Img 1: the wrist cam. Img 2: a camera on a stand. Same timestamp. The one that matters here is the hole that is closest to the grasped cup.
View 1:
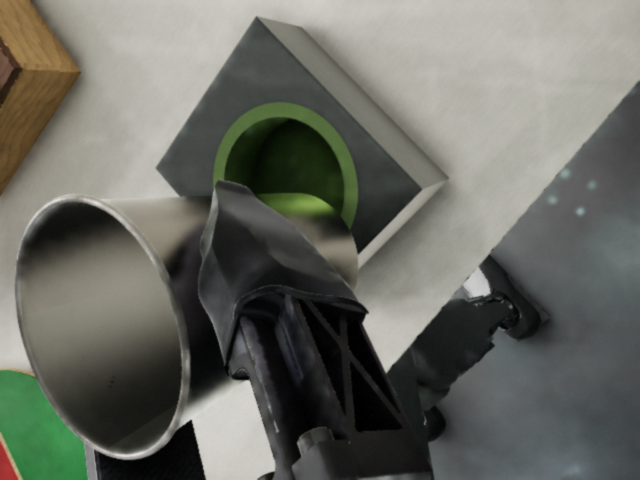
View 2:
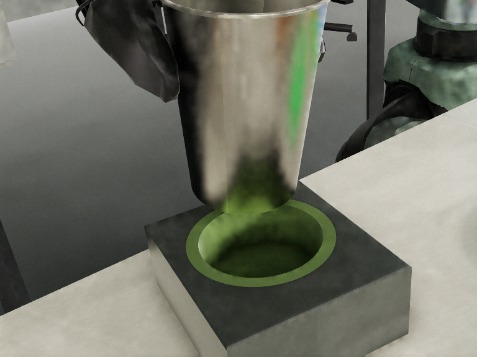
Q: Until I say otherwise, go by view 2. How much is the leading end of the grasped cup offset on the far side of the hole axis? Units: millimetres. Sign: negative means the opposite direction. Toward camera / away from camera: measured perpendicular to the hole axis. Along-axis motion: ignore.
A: 25

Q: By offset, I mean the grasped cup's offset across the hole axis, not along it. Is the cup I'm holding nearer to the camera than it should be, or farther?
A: It's farther than it should be.

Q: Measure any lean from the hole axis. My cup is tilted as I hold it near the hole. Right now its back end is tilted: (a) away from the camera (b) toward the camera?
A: b

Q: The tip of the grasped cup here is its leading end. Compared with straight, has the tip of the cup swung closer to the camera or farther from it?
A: farther

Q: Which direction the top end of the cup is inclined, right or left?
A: It is inclined to the right.

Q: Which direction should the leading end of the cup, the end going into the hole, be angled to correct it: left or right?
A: right

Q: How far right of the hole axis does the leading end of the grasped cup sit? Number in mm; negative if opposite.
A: -4

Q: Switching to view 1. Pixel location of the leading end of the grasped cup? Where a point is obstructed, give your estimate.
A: (303, 258)

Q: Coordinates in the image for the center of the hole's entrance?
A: (281, 188)

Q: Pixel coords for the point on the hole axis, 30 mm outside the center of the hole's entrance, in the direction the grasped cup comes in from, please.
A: (231, 199)

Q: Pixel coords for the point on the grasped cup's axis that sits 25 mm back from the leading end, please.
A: (255, 274)

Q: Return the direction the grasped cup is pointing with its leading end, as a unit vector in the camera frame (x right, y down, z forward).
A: [0.56, -0.17, 0.81]

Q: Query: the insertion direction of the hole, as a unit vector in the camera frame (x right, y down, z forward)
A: [0.45, -0.20, 0.87]

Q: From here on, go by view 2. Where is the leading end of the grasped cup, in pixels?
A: (243, 184)

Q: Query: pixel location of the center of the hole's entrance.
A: (260, 237)

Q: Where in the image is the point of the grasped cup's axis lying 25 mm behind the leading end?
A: (244, 133)

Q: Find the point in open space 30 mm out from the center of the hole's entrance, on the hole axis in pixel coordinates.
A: (253, 171)

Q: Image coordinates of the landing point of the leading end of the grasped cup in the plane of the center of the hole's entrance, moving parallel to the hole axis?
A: (246, 204)

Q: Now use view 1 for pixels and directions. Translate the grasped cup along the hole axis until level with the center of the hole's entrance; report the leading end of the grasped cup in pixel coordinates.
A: (316, 252)
